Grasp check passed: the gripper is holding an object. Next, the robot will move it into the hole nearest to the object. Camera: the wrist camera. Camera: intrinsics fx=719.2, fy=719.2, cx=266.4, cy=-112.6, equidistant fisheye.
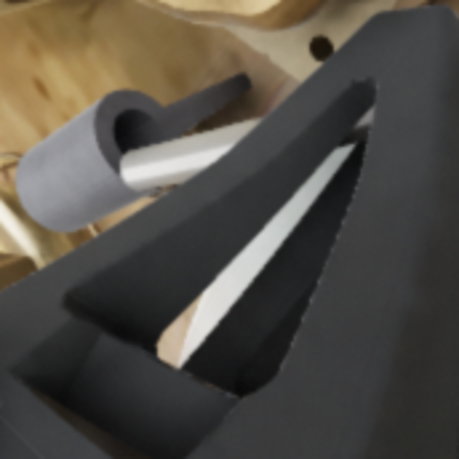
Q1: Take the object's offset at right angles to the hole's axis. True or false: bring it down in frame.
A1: False
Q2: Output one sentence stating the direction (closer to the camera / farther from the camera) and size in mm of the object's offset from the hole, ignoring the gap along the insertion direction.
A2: The object is 7.6 mm closer to the camera.
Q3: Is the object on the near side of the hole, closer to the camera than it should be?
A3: Yes
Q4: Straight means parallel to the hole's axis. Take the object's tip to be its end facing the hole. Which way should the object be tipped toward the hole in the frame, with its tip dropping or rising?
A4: dropping
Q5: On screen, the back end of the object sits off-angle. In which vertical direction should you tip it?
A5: Up
